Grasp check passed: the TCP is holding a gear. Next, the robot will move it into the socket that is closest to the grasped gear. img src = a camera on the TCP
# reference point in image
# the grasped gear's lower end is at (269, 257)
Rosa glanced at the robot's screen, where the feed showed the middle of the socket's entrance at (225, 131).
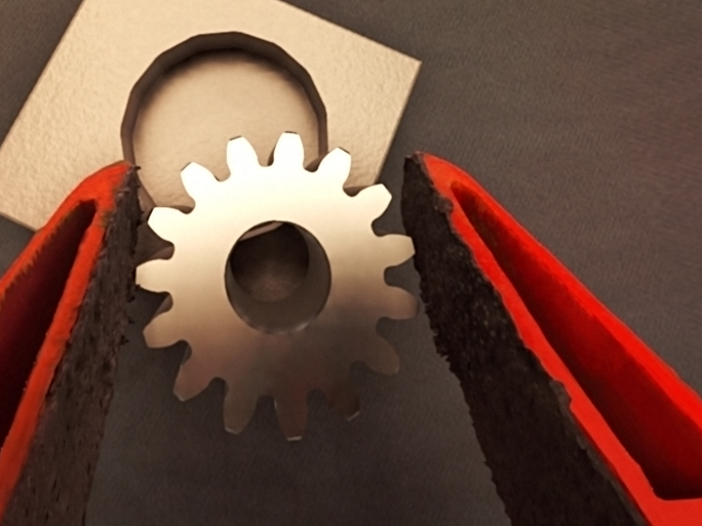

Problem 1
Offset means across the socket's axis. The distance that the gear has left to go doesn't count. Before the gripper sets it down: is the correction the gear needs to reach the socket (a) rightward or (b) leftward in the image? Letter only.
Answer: b
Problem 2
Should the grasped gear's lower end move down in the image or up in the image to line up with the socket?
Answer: up
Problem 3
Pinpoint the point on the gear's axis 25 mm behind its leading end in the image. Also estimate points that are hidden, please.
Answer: (277, 275)
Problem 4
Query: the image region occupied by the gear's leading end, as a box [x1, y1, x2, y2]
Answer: [158, 144, 380, 381]
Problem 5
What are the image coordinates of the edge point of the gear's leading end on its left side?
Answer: (156, 258)
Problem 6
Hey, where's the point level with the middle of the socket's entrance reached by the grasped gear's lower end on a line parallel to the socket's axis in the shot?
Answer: (267, 254)
